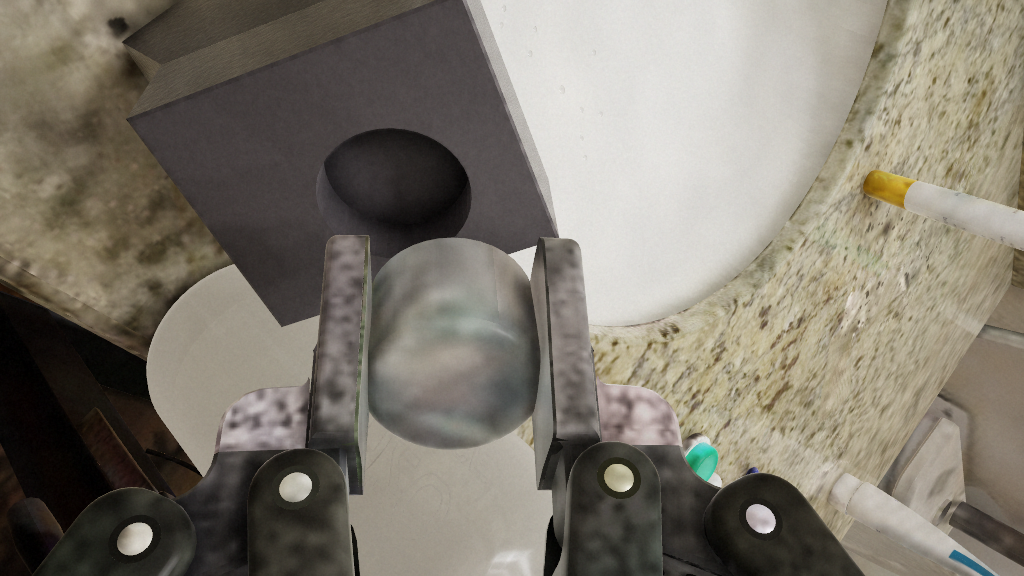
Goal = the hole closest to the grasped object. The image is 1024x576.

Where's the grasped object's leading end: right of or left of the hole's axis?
Right
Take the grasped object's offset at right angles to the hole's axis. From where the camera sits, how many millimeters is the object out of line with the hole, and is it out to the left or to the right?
12.2 mm, to the right
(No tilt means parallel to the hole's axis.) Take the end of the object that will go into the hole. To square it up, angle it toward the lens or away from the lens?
Toward the lens
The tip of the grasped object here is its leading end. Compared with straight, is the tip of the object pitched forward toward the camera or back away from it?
The tip is pitched back away from the camera.
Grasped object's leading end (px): [452, 307]
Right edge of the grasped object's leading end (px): [533, 309]
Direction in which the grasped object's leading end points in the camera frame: [-0.07, -0.60, 0.80]
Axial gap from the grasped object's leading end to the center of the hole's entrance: 34.0 mm
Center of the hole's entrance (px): [394, 197]
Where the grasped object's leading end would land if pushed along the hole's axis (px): [451, 205]
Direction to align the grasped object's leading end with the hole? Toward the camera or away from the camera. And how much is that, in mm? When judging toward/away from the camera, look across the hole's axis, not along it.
1.2 mm toward
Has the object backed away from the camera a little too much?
Yes
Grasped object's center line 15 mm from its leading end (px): [453, 361]
